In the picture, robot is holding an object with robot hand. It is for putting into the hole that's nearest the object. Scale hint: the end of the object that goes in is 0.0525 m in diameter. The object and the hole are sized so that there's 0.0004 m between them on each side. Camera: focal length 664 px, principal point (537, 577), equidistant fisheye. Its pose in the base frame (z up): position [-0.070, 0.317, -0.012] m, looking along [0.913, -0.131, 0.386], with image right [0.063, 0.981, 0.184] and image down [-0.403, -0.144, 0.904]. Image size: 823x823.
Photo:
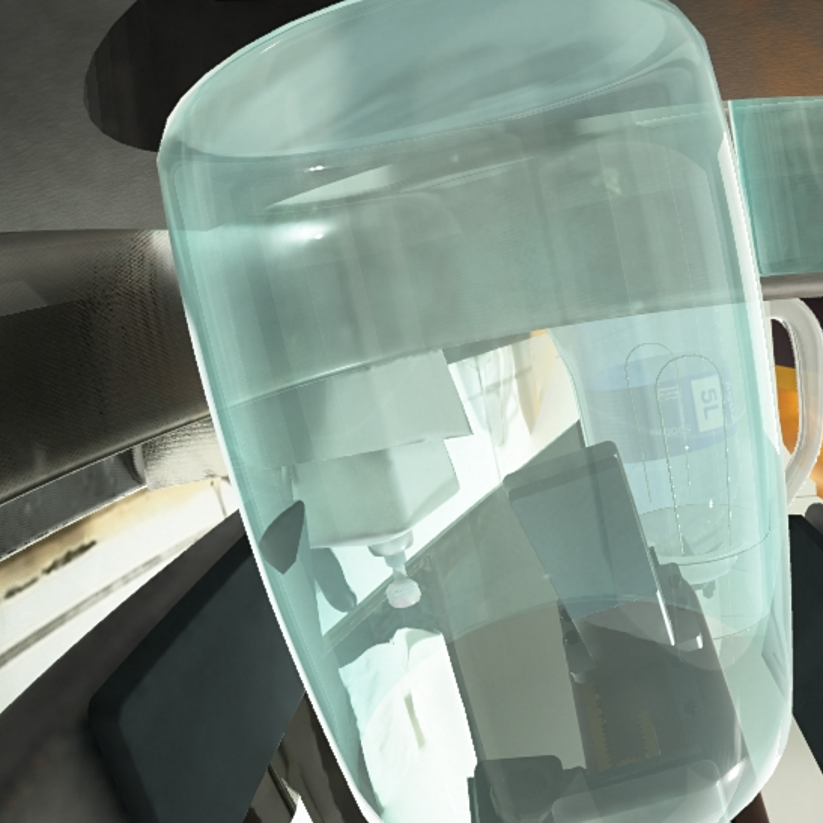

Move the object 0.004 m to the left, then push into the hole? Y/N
No. Tilt the object's rear end 3.4° nearer to the camera, pivoting on its leading end. Then make that move, and slide it straight in.
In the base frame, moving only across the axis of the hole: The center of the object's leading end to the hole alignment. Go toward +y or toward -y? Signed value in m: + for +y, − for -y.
-0.004
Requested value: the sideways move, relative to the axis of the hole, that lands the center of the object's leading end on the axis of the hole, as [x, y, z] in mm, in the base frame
[-1.3, -4.2, 0.0]
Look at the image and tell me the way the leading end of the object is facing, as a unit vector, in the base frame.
[-0.06, 0.00, -1.00]
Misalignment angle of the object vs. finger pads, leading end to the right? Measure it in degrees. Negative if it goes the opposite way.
-12.2
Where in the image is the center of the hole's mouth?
(373, 55)
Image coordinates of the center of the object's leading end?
(426, 81)
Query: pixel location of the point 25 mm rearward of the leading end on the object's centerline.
(479, 324)
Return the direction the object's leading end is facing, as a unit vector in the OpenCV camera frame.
[-0.19, -0.88, -0.44]
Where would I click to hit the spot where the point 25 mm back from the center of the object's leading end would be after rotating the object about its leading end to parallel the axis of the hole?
(476, 325)
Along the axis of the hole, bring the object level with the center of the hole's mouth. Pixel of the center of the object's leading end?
(419, 47)
